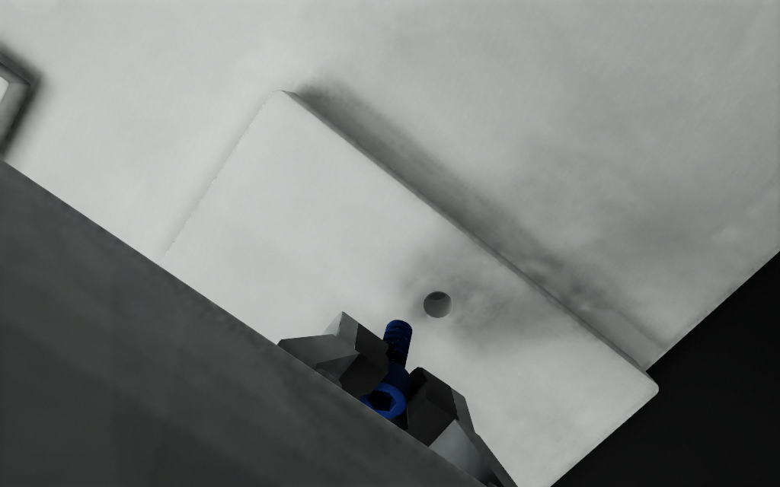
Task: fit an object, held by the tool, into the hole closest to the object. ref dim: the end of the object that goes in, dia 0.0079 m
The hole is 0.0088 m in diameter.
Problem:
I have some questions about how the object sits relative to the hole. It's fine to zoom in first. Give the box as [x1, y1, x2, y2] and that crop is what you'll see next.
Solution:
[310, 260, 490, 440]
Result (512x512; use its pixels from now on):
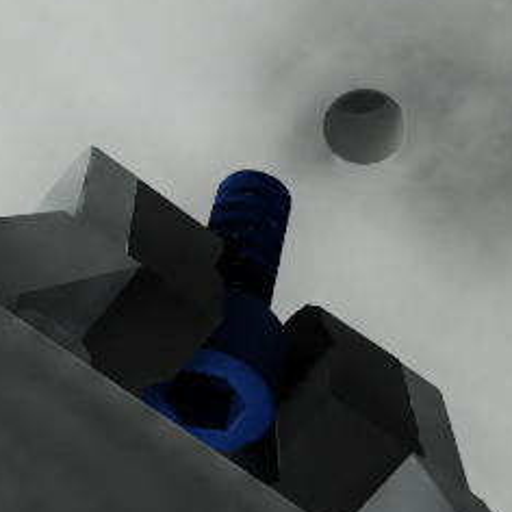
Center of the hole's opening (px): (364, 127)
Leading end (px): (254, 196)
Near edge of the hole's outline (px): (363, 89)
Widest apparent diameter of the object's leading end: 76 px
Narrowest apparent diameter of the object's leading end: 59 px
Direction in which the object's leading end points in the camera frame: [0.17, -0.46, 0.87]
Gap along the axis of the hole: 8 mm
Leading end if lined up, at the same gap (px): (369, 159)
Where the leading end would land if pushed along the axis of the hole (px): (256, 163)
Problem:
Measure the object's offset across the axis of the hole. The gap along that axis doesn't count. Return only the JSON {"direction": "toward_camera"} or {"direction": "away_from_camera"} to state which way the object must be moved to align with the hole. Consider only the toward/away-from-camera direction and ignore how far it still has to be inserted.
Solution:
{"direction": "toward_camera"}
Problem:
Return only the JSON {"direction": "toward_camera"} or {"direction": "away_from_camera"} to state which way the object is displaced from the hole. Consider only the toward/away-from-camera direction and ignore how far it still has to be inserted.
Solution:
{"direction": "away_from_camera"}
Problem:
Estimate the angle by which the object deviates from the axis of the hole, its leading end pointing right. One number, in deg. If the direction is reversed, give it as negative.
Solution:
8
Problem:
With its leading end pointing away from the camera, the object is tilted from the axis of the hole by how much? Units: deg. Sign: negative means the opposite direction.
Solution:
-11
